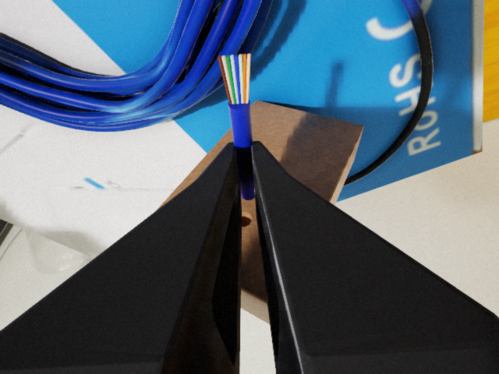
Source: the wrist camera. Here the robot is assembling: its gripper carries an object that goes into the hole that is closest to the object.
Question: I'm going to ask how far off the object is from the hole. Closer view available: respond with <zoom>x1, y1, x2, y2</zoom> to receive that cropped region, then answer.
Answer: <zoom>150, 130, 290, 270</zoom>
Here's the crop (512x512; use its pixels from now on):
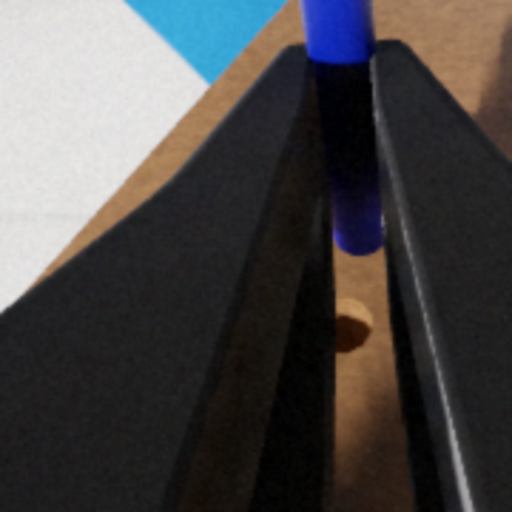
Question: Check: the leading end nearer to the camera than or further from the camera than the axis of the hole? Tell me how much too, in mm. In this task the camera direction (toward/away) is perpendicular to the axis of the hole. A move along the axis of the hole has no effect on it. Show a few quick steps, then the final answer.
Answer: Leading end at (361, 233), hole at (339, 325)
Gap along the axis ≈ 14.4 mm
Pushed straight in, it lands at (371, 309)
Its miss has a component of 10.5 px further from the camera
Scale that way ≈ 7.02 px/mm
Offset = 10.5 / 7.02 = 1.5 mm
Answer: further, 1.5 mm
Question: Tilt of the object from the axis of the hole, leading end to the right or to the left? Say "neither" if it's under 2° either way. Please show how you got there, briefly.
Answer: Leading end at (361, 233)
30 mm back along its center line: (338, 22)
If it were straight, that would be at (331, 12)
The difference has a component of 5.3 px to the right
At about 11.84 px/mm, that's 5.3 / 11.84 = 0.4 mm
Its tail end leans asin(0.4 / 30) = 1° that way, so its leading end points to the left
Answer: neither
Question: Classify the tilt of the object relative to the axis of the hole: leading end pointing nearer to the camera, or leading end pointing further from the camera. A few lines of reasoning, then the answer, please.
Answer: If it were straight, the object would be seen about 39° from end-on
It's seen about 36° from end-on
Its tail end leans 39 - 36 = 3° nearer to the camera, so its leading end points further from the camera
Answer: further
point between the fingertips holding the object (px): (348, 95)
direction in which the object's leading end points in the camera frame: [0.06, 0.61, 0.79]
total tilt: 3°
